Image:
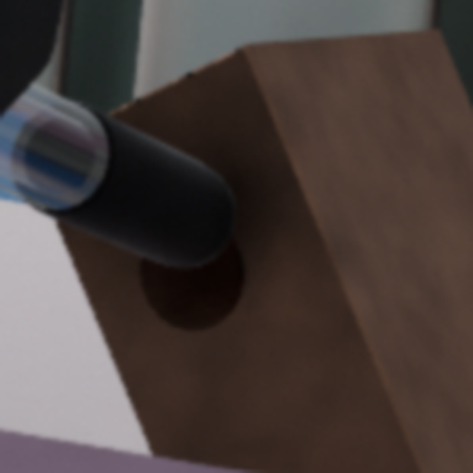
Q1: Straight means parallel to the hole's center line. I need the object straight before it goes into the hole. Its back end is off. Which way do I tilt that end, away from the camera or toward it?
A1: Away from the camera.

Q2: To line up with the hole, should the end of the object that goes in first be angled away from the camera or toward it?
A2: toward

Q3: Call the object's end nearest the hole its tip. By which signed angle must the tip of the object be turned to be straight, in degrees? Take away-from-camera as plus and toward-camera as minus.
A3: -4.1°

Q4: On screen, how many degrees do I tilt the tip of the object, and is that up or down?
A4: 13.8°, up

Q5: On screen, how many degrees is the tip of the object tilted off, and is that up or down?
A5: 13.8°, down

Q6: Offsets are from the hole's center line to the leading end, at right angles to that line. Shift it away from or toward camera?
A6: Away

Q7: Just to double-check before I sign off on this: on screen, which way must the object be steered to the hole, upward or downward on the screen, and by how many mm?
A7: Downward, 4.7 mm

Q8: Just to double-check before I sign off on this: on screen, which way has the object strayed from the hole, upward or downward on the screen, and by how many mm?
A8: Upward, 4.7 mm

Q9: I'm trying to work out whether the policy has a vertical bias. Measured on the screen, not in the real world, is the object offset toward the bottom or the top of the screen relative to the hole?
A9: Top
